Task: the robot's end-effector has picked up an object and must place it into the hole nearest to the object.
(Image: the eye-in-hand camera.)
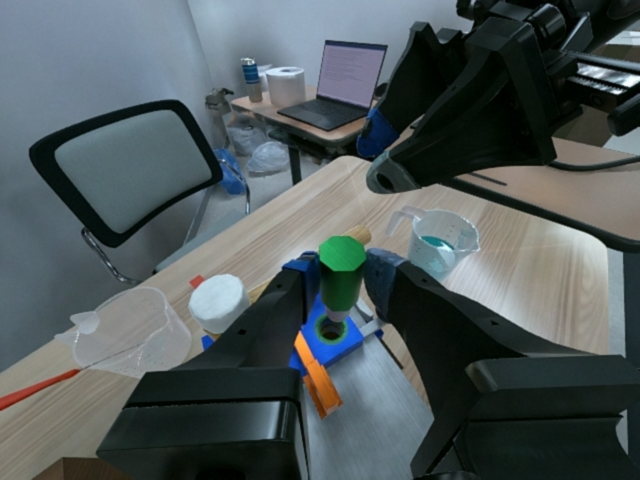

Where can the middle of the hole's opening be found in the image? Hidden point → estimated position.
(331, 327)

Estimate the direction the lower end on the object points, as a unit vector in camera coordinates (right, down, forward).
[0.02, 0.68, 0.73]

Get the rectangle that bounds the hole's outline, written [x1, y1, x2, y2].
[318, 315, 343, 340]

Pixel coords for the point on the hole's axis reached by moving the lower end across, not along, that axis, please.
(331, 307)

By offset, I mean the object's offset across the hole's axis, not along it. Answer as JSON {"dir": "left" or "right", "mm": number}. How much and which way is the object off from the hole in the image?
{"dir": "right", "mm": 4.5}

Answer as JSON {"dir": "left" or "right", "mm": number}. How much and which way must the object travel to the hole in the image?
{"dir": "left", "mm": 4.5}

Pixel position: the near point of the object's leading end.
(337, 322)

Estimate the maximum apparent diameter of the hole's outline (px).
25

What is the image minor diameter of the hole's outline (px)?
24

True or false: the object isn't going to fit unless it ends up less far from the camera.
False

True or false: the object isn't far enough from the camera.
True

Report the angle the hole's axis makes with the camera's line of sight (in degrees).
23.2

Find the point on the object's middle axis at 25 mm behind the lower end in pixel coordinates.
(339, 293)

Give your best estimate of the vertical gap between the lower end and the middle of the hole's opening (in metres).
0.0331

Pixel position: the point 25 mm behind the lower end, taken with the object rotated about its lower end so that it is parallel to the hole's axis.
(338, 292)

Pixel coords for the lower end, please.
(337, 312)
